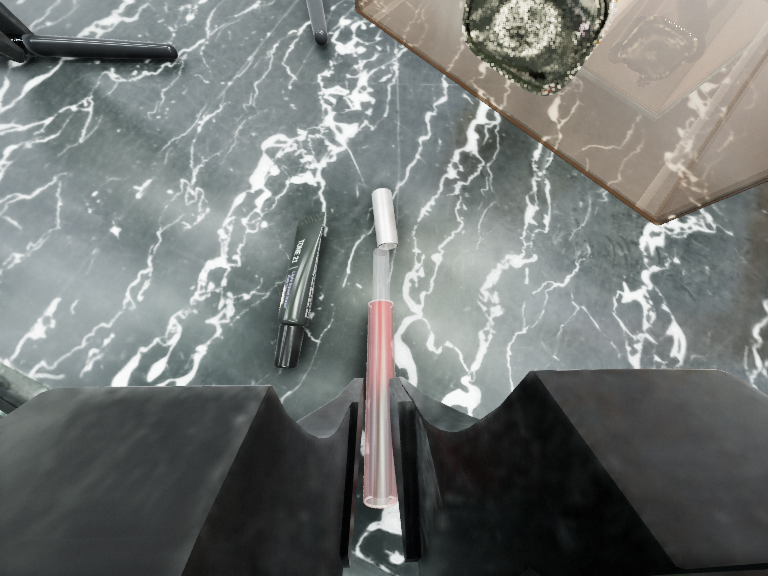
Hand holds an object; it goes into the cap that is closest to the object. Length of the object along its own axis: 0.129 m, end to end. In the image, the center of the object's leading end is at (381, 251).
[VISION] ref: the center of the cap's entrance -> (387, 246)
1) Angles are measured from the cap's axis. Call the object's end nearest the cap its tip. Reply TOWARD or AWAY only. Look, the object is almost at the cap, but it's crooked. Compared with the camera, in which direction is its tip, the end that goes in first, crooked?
AWAY
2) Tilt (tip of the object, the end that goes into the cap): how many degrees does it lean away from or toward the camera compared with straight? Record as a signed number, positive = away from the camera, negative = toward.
13.6°
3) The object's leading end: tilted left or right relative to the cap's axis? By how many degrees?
right, 5.4°
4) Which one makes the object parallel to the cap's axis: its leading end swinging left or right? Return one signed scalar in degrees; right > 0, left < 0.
-5.4
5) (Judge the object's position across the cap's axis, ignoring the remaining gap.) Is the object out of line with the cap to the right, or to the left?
left
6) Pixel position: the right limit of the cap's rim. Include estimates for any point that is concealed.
(396, 245)
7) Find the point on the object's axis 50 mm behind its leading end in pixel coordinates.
(380, 325)
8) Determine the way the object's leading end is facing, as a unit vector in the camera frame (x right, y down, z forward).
[0.00, -0.90, 0.43]
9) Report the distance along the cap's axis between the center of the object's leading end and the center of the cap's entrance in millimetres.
4 mm
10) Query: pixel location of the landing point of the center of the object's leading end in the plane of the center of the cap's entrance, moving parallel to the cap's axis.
(380, 246)
